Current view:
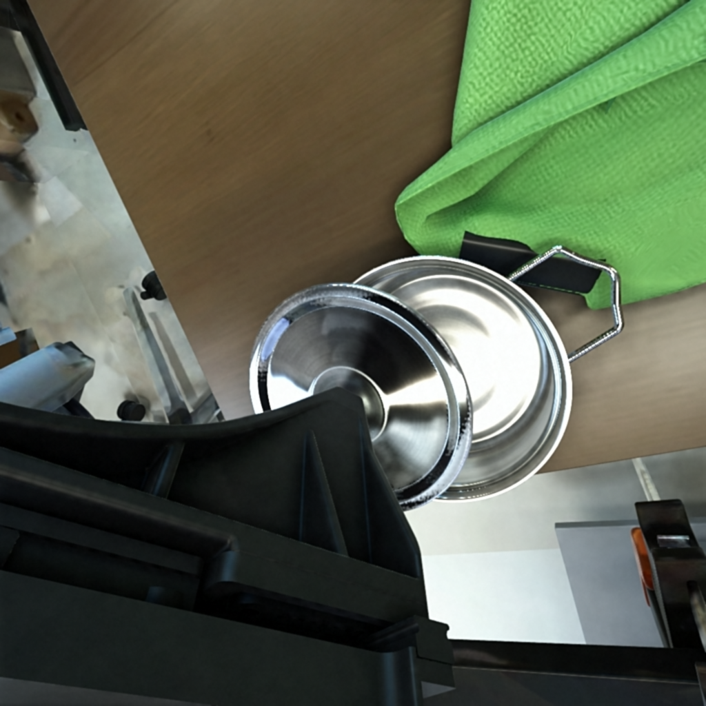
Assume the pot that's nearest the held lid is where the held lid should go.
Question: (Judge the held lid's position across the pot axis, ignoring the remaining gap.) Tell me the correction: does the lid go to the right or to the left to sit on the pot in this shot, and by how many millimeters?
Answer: To the right, 30 millimeters
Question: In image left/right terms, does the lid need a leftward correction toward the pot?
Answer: No
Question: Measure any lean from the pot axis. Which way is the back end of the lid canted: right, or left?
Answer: It's canted left.
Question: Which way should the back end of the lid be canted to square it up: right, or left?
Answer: It should be canted right.
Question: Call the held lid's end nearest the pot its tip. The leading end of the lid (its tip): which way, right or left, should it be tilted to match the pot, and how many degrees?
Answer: Left, 4°
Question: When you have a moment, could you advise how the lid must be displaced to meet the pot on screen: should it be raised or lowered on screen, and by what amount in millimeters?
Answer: Raised, 10 mm
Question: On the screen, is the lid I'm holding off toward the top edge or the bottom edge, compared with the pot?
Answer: bottom
